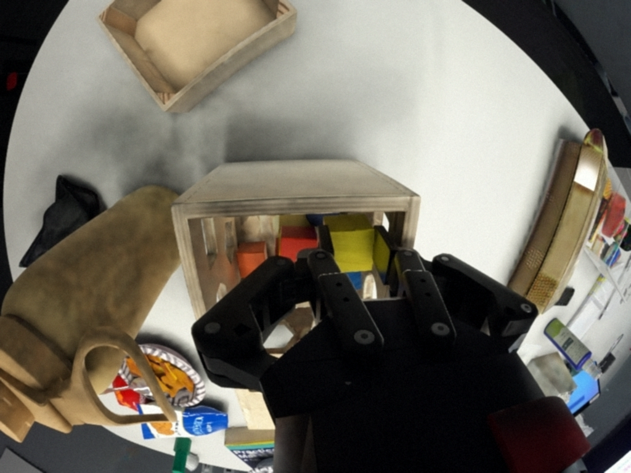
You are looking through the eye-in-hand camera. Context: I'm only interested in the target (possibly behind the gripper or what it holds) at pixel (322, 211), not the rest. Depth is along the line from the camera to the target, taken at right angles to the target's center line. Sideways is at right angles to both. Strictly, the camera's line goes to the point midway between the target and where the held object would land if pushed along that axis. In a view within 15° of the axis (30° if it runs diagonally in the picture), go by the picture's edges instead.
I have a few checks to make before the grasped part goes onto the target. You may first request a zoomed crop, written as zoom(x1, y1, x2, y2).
zoom(300, 180, 400, 280)
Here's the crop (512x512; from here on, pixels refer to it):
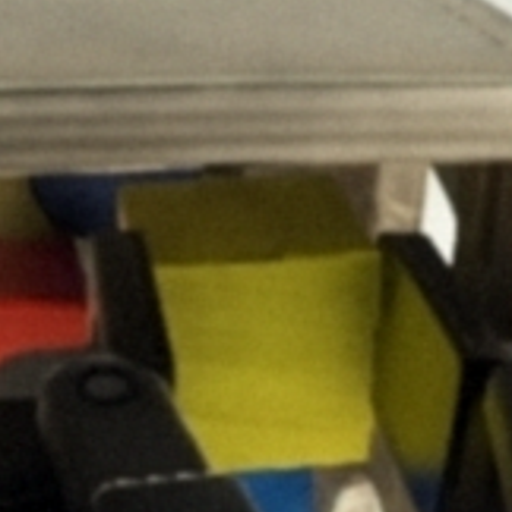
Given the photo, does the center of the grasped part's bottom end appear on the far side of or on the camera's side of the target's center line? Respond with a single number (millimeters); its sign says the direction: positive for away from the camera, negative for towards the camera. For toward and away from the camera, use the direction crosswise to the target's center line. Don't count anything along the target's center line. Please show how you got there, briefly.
Leading end at [226, 275], target at [116, 163]
Gap along the axis ≈ 38.2 mm
Pushed straight on, it lands at [178, 183]
Its miss has a component of 45.3 px away from the camera
Scale that way ≈ 5.74 px/mm
Offset = 45.3 / 5.74 = 7.9 mm
So: 7.9
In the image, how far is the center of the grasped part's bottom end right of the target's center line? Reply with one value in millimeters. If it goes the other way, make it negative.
7.6
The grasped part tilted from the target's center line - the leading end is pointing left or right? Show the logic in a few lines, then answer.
Leading end at [226, 275]
20 mm back along its center line: [248, 341]
If it were straight, that would be at [259, 338]
The difference has a component of 11.5 px left
At about 7.97 px/mm, that's 11.5 / 7.97 = 1.4 mm
Its back end leans asin(1.4 / 20) = 4° that way, so its leading end points right
So: right
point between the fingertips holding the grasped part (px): [254, 297]
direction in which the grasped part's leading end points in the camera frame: [-0.04, -0.42, 0.91]
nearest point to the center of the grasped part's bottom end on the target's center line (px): [154, 252]
